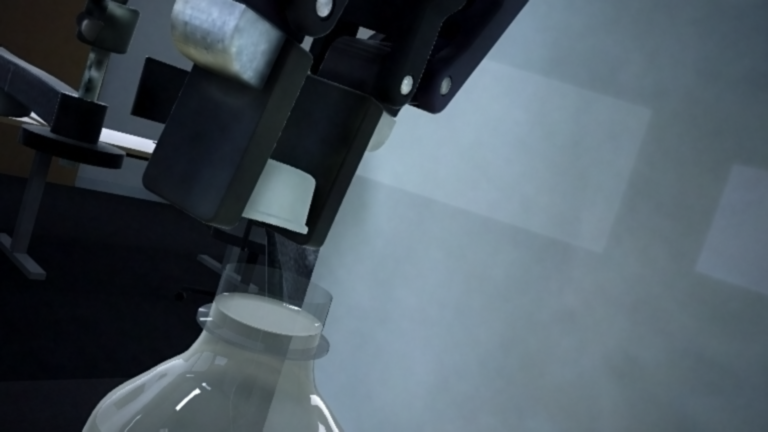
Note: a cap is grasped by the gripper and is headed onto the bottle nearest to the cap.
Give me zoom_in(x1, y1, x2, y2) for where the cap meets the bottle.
zoom_in(30, 32, 430, 432)
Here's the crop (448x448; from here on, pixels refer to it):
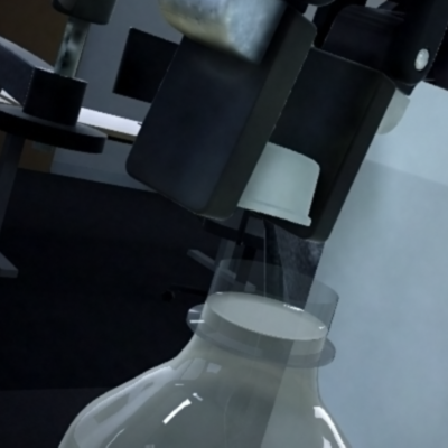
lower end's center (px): [237, 206]
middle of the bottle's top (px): [268, 314]
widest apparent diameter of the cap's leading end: 153 px
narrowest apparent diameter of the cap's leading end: 2 px
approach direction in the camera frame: [-0.31, 0.95, 0.08]
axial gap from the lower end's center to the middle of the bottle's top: 20.0 mm
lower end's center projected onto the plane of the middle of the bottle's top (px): [207, 303]

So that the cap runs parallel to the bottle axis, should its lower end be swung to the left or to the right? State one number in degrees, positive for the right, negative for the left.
-1

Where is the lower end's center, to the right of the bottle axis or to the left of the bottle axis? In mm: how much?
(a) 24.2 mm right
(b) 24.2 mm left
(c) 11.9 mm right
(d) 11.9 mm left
d

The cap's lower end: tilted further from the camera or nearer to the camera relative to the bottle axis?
nearer

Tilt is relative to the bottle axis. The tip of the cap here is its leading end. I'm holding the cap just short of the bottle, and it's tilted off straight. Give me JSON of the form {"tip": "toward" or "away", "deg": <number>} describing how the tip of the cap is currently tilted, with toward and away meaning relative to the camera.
{"tip": "toward", "deg": 9}

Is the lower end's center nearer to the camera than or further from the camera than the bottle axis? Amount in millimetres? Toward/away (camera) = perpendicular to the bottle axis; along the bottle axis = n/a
3.4 mm nearer
